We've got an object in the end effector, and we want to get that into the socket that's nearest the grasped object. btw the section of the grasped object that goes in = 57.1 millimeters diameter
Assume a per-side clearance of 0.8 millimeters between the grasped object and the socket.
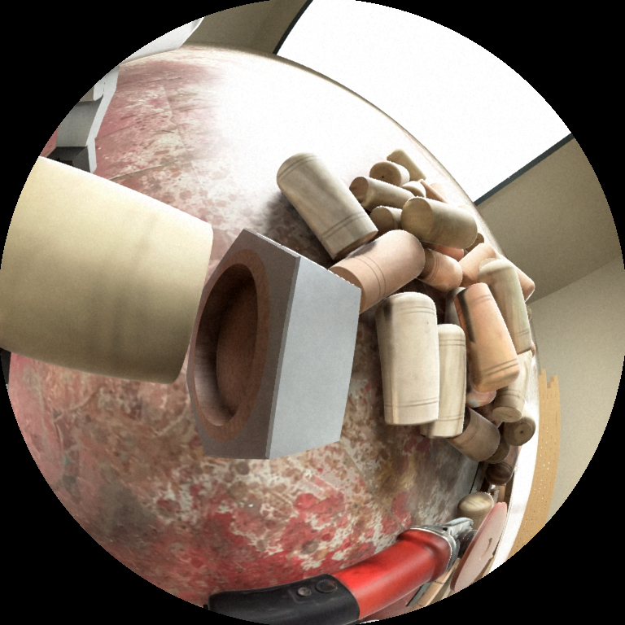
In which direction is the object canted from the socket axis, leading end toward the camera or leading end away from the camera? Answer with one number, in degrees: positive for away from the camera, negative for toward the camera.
0

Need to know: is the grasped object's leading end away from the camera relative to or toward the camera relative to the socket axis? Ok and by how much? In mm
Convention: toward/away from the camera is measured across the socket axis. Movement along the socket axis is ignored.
away, 3 mm

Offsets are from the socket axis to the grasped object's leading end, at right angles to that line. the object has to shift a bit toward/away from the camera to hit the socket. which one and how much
toward, 3 mm
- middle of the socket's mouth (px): [215, 341]
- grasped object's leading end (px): [182, 302]
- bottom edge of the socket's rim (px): [205, 417]
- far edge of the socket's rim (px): [196, 333]
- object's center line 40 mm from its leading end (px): [79, 272]
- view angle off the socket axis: 70 deg
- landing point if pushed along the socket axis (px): [219, 312]
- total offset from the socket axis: 11 mm
